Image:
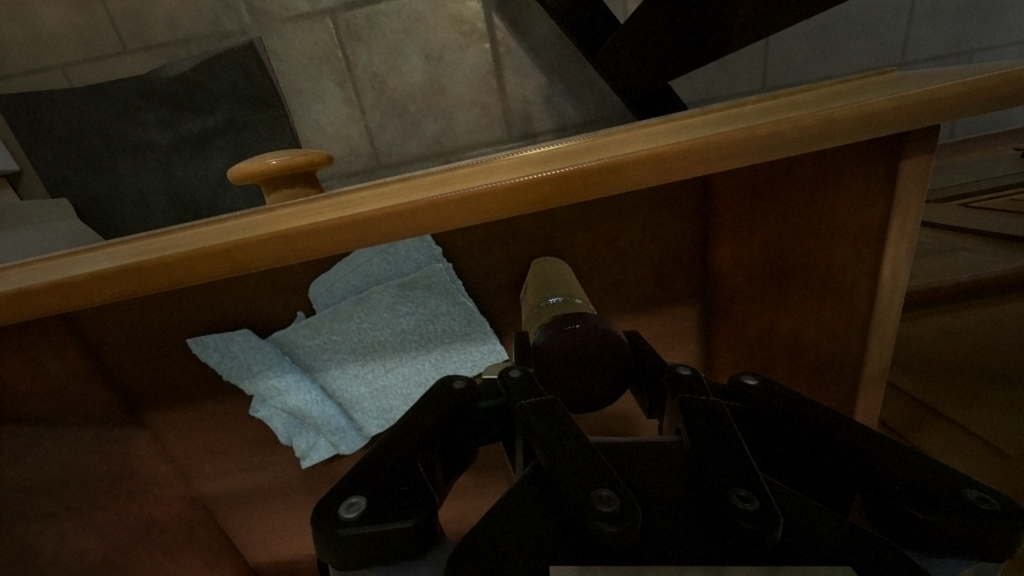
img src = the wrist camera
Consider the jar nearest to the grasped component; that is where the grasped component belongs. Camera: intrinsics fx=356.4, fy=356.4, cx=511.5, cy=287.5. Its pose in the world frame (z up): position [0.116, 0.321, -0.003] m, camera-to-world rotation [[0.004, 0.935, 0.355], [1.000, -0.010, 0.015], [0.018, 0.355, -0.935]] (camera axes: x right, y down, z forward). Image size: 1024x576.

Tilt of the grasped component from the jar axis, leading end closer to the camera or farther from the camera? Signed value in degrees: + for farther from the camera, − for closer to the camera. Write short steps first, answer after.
Leading end at (577, 356)
10 mm back along its center line: (581, 369)
If it were straight, that would be at (581, 369)
The difference has a component of 0.2 px farther from the camera
At about 2.02 px/mm, that's 0.2 / 2.02 = 0.1 mm
Its rear end leans asin(0.1 / 10) = 1° that way, so its leading end points closer to the camera
Final answer: -1

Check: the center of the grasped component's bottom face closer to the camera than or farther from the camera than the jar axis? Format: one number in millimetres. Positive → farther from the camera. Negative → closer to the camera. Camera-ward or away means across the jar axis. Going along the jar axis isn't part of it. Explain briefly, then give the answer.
Leading end at (577, 356), jar at (565, 343)
Gap along the axis ≈ 20.8 mm
Pushed straight on, it lands at (569, 334)
Its miss has a component of 8.1 px closer to the camera
Scale that way ≈ 1.75 px/mm
Offset = 8.1 / 1.75 = 4.6 mm
Final answer: -4.6

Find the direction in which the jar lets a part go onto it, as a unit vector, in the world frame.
[0.00, 0.00, -1.00]

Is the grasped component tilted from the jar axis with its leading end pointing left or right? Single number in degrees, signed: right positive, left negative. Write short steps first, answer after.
Leading end at (577, 356)
10 mm back along its center line: (581, 369)
If it were straight, that would be at (581, 369)
The difference has a component of 0.3 px left
At about 2.41 px/mm, that's 0.3 / 2.41 = 0.1 mm
Its rear end leans asin(0.1 / 10) = 1° that way, so its leading end points right
Final answer: 1

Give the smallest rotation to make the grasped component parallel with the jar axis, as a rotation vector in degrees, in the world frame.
[0, -1, 0]

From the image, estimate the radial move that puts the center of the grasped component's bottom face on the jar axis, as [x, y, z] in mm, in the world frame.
[5.4, -1.4, 0.0]

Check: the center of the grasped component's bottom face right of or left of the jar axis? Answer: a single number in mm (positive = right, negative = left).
3.1

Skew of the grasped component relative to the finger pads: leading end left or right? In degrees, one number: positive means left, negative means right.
1

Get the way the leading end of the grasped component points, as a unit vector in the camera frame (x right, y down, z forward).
[-0.01, -0.37, 0.93]

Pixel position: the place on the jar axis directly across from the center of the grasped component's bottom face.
(573, 366)

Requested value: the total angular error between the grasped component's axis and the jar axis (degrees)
1°
